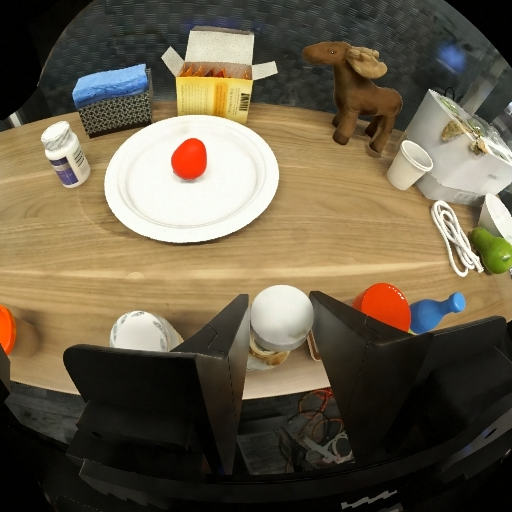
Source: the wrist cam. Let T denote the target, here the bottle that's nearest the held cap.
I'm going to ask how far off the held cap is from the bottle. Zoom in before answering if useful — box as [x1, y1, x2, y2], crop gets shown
[210, 300, 310, 400]
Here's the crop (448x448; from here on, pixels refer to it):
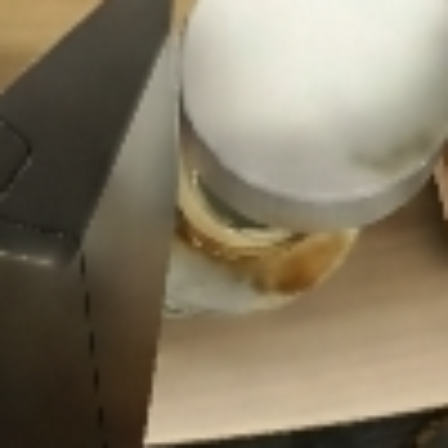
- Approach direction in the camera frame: [-0.16, 0.43, 0.89]
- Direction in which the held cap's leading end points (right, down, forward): [0.02, 0.56, 0.83]
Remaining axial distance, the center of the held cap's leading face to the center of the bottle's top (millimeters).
Hard to tell when looking along the axis: probably 28 to 45 mm. A look from the side would help.
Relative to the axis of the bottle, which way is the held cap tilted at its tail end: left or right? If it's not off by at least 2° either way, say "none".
Left
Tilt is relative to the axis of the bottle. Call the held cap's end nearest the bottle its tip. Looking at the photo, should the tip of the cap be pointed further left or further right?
It should be pointed further left.
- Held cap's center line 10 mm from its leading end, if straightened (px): [342, 78]
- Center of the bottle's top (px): [265, 158]
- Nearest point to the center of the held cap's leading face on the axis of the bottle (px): [349, 101]
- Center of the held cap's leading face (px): [314, 99]
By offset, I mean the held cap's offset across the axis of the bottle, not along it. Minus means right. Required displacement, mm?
-3.6 mm
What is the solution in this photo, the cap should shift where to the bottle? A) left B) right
B
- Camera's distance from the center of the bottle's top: 15.3 cm
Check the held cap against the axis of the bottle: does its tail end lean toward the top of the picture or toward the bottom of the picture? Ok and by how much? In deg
9° up
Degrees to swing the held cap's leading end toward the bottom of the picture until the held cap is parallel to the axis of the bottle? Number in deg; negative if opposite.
-9
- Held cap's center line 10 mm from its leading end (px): [322, 62]
